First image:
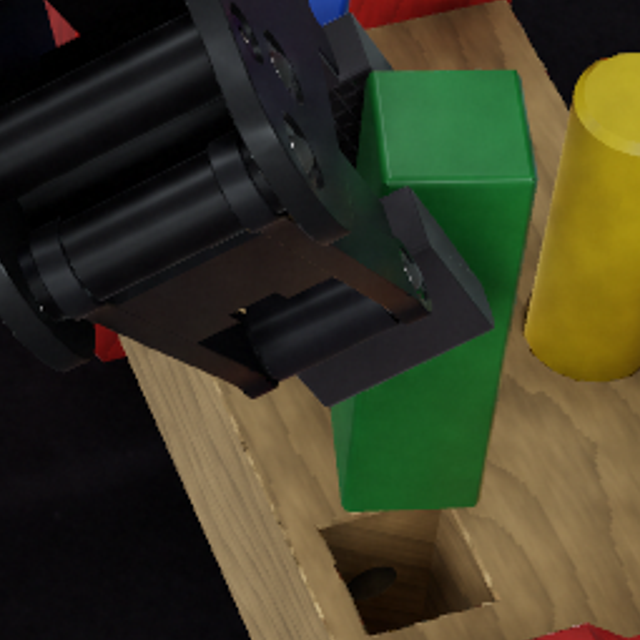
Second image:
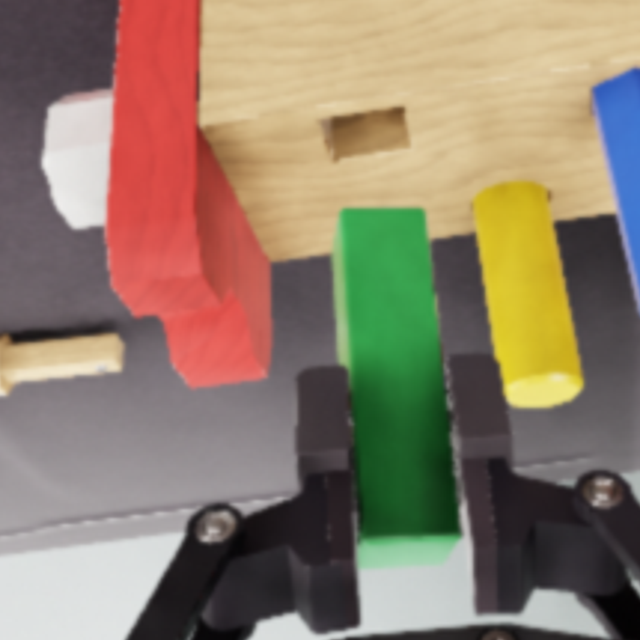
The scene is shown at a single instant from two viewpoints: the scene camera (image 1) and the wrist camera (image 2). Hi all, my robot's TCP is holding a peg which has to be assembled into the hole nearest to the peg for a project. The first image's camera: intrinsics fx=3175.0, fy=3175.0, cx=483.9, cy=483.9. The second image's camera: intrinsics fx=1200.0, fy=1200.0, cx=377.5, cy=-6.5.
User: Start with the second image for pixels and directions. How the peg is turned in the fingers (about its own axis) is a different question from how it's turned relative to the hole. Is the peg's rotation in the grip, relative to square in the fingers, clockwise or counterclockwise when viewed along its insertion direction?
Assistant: Clockwise
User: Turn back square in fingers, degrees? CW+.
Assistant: -9°
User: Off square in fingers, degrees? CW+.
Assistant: +9°
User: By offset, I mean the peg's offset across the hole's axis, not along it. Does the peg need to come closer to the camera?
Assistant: No.
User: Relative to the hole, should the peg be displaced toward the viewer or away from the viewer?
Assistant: Away from the viewer
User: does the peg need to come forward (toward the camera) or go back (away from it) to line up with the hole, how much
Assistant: back, 2.4 mm
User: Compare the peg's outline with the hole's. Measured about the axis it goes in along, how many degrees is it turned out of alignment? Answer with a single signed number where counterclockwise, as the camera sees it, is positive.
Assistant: -16 degrees
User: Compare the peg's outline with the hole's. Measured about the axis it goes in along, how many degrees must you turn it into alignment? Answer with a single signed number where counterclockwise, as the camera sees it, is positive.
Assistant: +16 degrees
